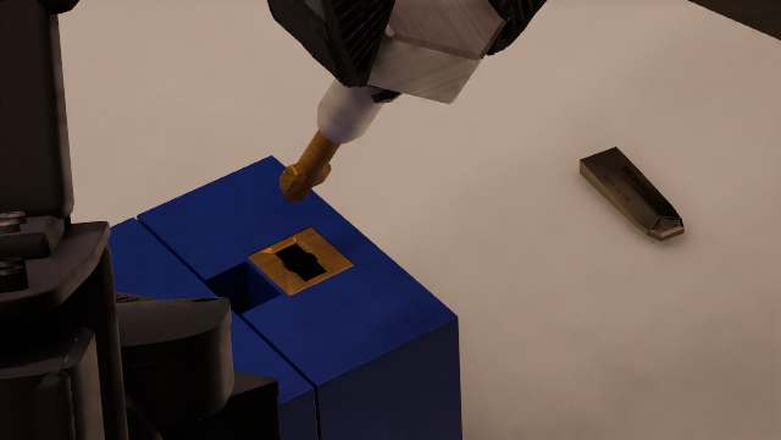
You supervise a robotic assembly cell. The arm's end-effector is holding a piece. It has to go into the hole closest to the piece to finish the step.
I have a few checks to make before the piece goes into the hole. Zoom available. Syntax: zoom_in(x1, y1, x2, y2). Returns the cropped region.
zoom_in(160, 70, 410, 320)
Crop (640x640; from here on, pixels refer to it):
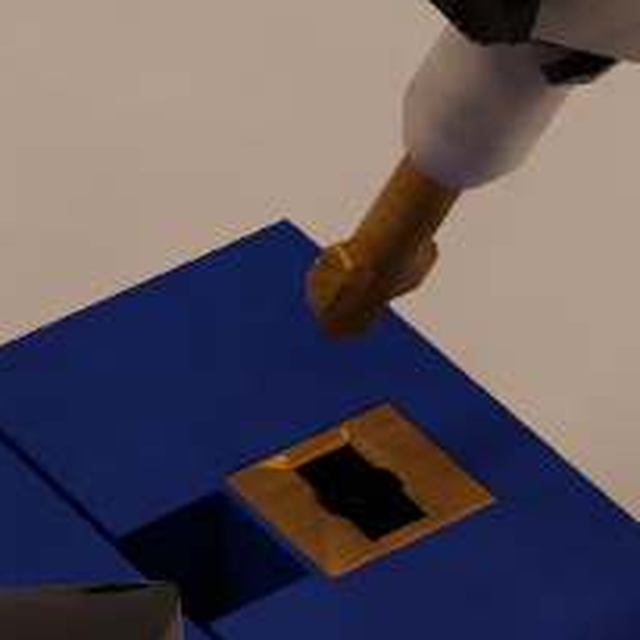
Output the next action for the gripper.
Swing the piece's tail end 26 deg left and 12 deg away from the camera, pivoting on its leading end. Shift the piece 1.2 mm right and 5.3 mm toward the camera. Then slide it straight in.
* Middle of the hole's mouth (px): [360, 487]
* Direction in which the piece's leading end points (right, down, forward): [-0.42, 0.61, 0.68]
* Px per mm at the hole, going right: 11.2
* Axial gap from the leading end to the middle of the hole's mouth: 14.1 mm
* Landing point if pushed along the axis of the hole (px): [343, 451]
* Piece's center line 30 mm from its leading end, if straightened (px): [310, 51]
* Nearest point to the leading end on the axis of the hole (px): [350, 363]
